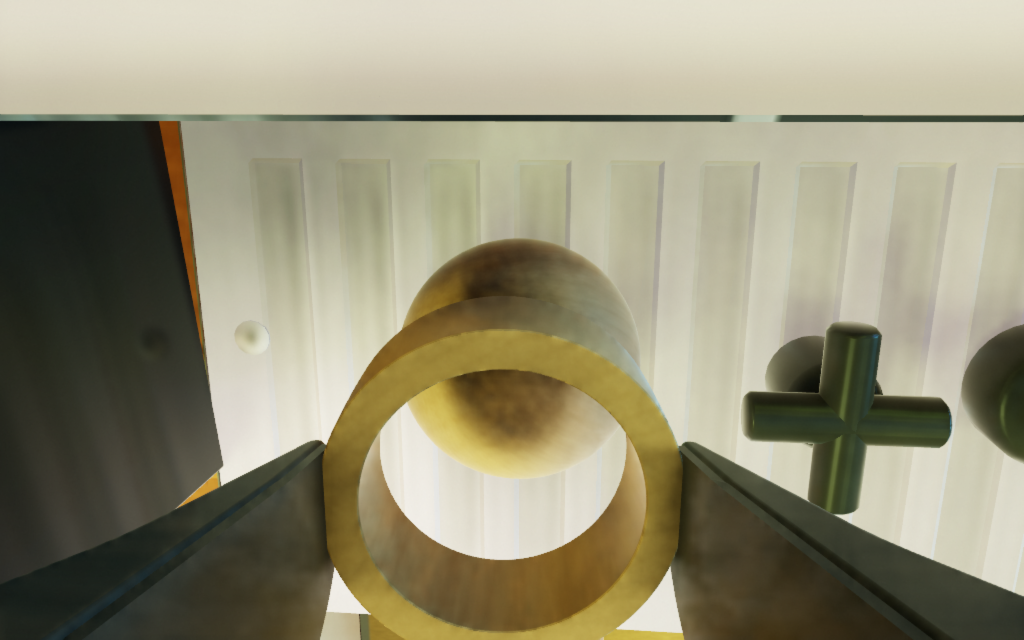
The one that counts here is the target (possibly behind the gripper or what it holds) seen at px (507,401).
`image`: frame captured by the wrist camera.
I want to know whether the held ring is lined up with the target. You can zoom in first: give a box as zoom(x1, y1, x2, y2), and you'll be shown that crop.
zoom(350, 220, 770, 640)
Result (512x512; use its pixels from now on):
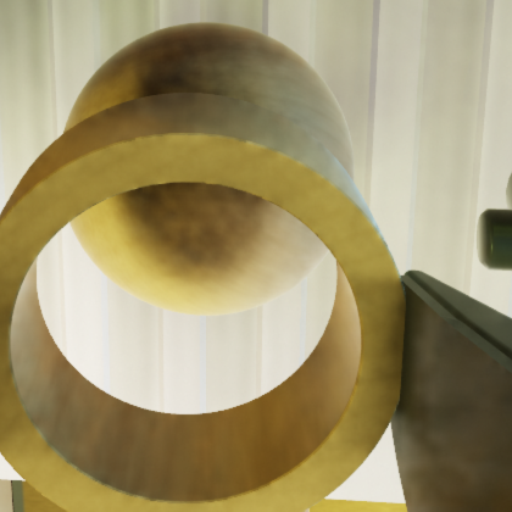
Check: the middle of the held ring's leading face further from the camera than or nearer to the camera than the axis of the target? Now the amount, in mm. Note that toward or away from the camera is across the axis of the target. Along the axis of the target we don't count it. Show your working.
Leading end at (186, 280), target at (192, 221)
Gap along the axis ≈ 14.2 mm
Pushed straight on, it lands at (198, 229)
Its miss has a component of 6.6 px further from the camera
Scale that way ≈ 7.72 px/mm
Offset = 6.6 / 7.72 = 0.9 mm
=> 0.9 mm further
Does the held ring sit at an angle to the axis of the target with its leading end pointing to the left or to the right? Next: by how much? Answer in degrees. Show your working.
Leading end at (186, 280)
10 mm back along its center line: (186, 322)
If it were straight, that would be at (176, 324)
The difference has a component of 8.9 px to the right
At about 10.37 px/mm, that's 8.9 / 10.37 = 0.9 mm
Its tail end leans asin(0.9 / 10) = 5° that way, so its leading end points to the left
=> 5° left
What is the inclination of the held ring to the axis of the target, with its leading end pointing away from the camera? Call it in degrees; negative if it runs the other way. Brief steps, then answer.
Leading end at (186, 280)
10 mm back along its center line: (186, 322)
If it were straight, that would be at (176, 324)
The difference has a component of 3.8 px nearer to the camera
At about 9.32 px/mm, that's 3.8 / 9.32 = 0.4 mm
Its tail end leans asin(0.4 / 10) = 2° that way, so its leading end points further from the camera
=> 2
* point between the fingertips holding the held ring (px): (176, 301)
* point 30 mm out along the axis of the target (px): (161, 344)
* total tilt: 5°
